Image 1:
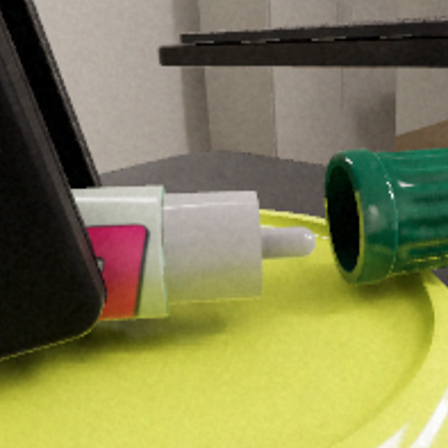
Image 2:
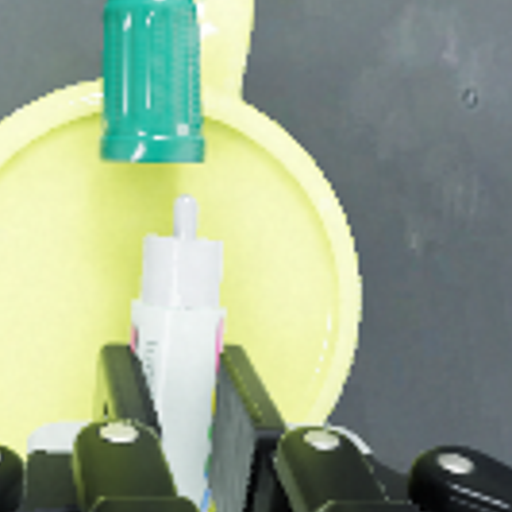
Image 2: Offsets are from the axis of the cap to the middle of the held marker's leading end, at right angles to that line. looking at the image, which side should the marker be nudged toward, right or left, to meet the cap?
left

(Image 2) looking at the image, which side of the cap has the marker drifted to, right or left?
right

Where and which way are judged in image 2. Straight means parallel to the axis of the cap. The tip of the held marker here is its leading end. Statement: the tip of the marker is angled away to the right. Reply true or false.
true

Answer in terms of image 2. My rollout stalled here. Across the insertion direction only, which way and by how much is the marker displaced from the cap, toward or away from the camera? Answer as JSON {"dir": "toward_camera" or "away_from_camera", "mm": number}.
{"dir": "away_from_camera", "mm": 1.4}

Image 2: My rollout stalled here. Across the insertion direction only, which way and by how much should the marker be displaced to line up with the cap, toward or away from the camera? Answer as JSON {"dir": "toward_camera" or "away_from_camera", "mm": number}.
{"dir": "toward_camera", "mm": 1.4}

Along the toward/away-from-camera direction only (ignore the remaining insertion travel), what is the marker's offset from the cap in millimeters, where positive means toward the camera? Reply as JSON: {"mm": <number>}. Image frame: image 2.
{"mm": -1.4}

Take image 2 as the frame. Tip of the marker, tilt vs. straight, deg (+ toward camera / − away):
-3°

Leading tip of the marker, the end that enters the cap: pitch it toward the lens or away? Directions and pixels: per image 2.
Toward the lens

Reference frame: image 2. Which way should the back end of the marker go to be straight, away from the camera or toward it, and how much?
Away from the camera, 3 degrees.
